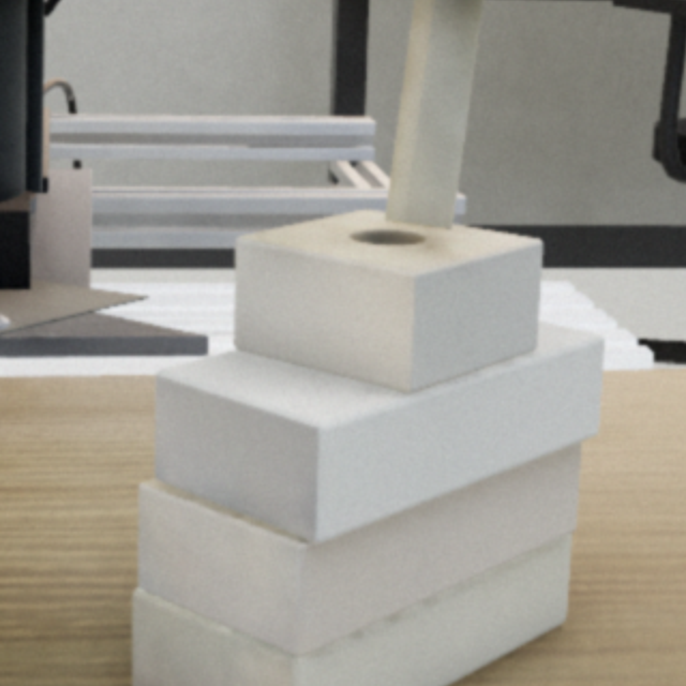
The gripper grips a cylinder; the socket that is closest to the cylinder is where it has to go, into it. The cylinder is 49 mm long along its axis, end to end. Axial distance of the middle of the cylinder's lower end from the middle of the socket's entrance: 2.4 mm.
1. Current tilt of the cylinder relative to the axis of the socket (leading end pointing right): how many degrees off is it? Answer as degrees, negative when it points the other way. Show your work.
Leading end at (418, 225)
20 mm back along its center line: (439, 71)
If it were straight, that would be at (424, 69)
The difference has a component of 15.2 px right
At about 7.86 px/mm, that's 15.2 / 7.86 = 1.9 mm
Its rear end leans asin(1.9 / 20) = 5° that way, so its leading end points left
Final answer: -5
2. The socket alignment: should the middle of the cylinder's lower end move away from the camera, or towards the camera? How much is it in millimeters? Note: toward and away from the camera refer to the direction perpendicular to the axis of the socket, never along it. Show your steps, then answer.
Leading end at (418, 225), socket at (388, 236)
Gap along the axis ≈ 2.4 mm
Pushed straight in, it lands at (417, 242)
Its miss has a component of 4.8 px towards the camera
Scale that way ≈ 1.53 px/mm
Offset = 4.8 / 1.53 = 3.1 mm
Final answer: away, 3.1 mm
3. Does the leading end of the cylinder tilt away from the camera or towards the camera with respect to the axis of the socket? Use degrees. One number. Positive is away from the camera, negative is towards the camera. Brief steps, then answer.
If it were straight, the cylinder would be seen about 79° from end-on
It's seen about 91° from end-on
Its rear end leans 91 - 79 = 12° away from the camera, so its leading end points towards the camera
Final answer: -12
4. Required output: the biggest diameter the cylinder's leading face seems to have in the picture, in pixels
68 px
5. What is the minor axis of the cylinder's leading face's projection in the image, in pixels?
1 px
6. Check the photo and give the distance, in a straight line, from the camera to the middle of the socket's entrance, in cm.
21.9 cm
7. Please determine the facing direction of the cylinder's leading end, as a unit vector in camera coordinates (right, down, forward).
[-0.13, 0.99, 0.03]
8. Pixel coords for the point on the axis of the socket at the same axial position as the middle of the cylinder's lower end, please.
(388, 219)
